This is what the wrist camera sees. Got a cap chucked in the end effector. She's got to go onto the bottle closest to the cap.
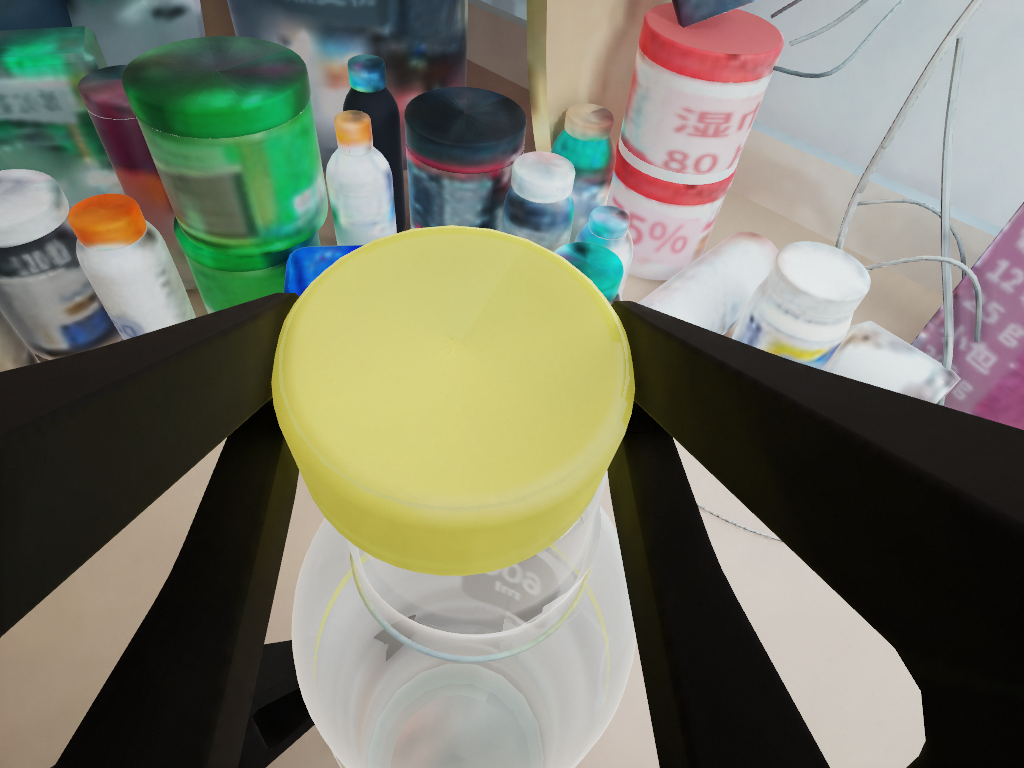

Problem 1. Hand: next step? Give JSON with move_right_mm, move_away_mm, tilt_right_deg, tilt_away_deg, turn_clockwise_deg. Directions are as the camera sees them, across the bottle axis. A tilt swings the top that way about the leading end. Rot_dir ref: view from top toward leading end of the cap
{"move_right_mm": 3.3, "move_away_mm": 0.0, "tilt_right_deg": -1, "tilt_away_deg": 8, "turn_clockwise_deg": 0}
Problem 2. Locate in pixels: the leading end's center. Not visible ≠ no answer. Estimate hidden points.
(456, 425)
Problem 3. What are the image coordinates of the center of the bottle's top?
(479, 444)
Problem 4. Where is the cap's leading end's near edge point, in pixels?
(449, 578)
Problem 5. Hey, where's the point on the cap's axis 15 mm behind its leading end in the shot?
(458, 362)
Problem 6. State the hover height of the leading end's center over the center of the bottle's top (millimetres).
4 mm
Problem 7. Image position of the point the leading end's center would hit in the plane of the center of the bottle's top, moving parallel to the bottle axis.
(456, 443)
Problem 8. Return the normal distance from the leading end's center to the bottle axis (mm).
3 mm
